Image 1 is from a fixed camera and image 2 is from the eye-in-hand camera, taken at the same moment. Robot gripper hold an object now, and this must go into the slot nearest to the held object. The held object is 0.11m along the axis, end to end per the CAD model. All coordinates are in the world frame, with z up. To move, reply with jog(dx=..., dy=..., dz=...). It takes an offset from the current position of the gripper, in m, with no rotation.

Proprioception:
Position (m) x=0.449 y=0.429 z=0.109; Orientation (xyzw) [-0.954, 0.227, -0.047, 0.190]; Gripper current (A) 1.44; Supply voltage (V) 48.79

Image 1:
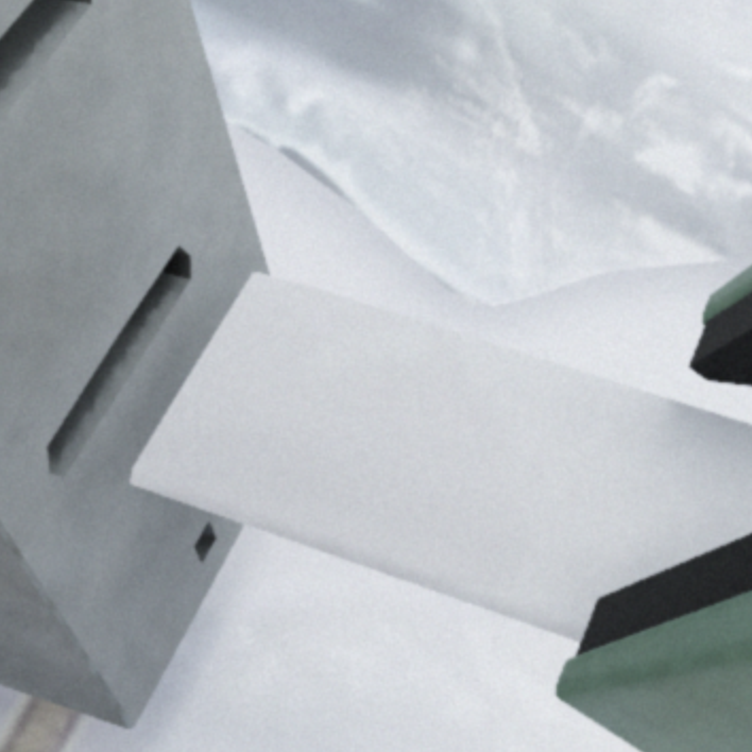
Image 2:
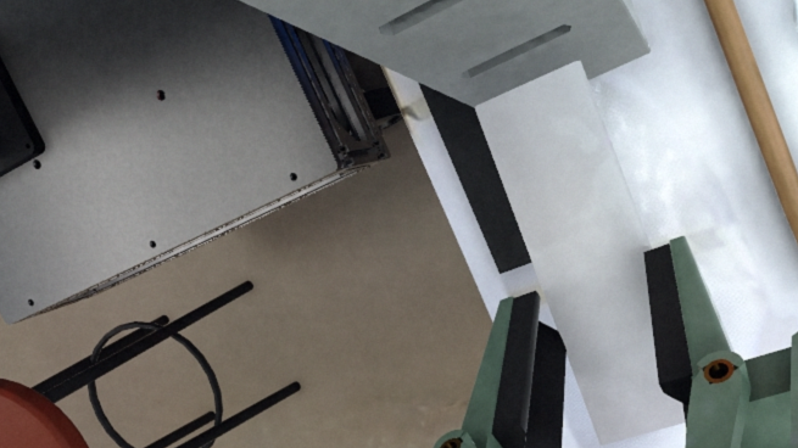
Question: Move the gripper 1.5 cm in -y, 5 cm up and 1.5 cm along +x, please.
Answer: jog(dx=0.015, dy=-0.015, dz=0.050)
